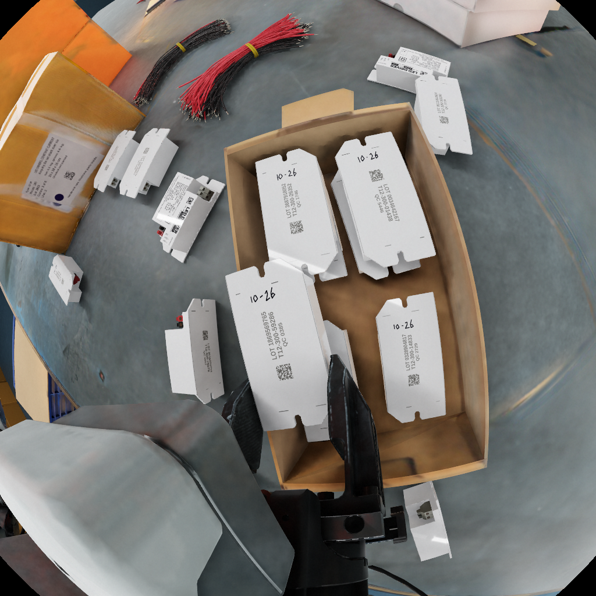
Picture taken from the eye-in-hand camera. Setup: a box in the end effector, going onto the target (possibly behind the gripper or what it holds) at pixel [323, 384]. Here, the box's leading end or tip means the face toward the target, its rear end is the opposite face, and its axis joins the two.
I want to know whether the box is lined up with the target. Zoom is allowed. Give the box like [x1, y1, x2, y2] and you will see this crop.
[120, 190, 470, 540]
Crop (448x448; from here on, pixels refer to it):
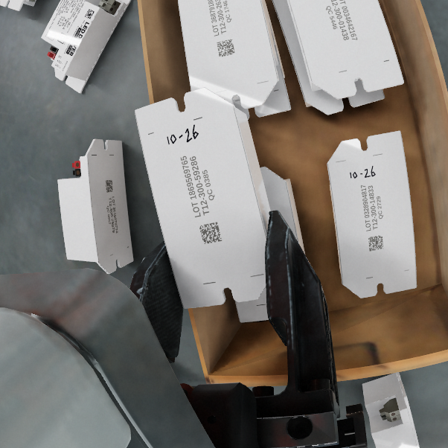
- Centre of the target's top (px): [260, 248]
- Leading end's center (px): [220, 194]
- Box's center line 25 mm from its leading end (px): [203, 201]
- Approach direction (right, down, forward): [0.25, 0.04, 0.97]
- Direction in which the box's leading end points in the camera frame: [0.24, 0.05, 0.97]
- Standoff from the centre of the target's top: 25.8 mm
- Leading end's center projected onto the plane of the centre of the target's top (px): [234, 188]
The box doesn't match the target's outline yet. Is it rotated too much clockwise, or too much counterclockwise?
It's rotated too much counterclockwise.
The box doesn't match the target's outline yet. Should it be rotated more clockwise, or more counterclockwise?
It should be rotated more clockwise.
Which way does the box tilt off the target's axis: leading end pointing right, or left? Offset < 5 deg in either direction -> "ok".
ok
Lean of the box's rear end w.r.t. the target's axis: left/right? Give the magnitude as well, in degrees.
Right, 1 deg
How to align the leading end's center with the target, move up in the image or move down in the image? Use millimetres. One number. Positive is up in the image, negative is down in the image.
-31.4
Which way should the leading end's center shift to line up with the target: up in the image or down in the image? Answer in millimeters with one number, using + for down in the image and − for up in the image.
31.4
